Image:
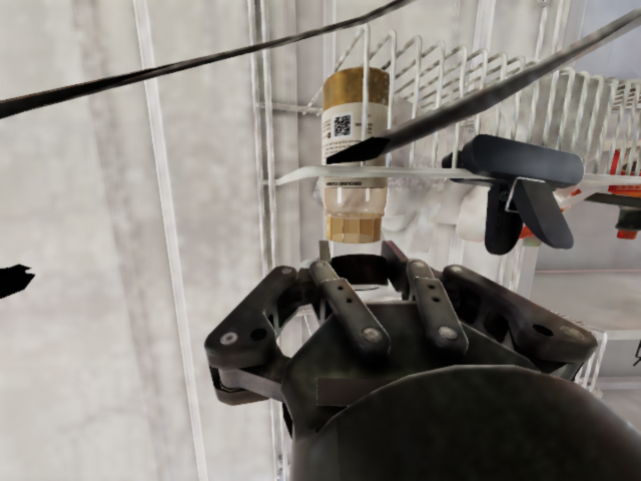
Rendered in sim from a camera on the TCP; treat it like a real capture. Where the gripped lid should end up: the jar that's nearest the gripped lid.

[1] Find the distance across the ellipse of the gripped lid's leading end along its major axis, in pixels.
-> 60
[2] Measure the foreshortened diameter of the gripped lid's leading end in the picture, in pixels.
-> 14
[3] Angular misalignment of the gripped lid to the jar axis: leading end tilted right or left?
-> left
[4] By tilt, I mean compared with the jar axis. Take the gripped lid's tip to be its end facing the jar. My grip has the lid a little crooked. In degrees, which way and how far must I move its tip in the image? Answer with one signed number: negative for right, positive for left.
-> -5°
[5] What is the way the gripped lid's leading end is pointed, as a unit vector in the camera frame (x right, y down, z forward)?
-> [0.00, -0.95, 0.32]
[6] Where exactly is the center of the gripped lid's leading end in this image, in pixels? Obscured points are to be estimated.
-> (355, 261)
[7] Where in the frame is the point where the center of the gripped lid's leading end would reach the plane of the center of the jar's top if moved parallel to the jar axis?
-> (356, 237)
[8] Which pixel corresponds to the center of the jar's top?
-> (353, 237)
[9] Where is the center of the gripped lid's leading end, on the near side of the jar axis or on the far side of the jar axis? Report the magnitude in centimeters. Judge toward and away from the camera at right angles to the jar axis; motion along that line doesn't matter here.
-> Hard to tell from this view: somewhere between 0.70 cm to the near side and 0.80 cm to the far side. I'd look again from closer, or from another side.
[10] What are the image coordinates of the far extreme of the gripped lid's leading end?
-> (356, 267)
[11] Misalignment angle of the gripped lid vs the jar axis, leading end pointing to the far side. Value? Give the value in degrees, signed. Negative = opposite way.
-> 30
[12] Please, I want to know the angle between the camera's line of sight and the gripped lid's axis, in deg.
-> 77
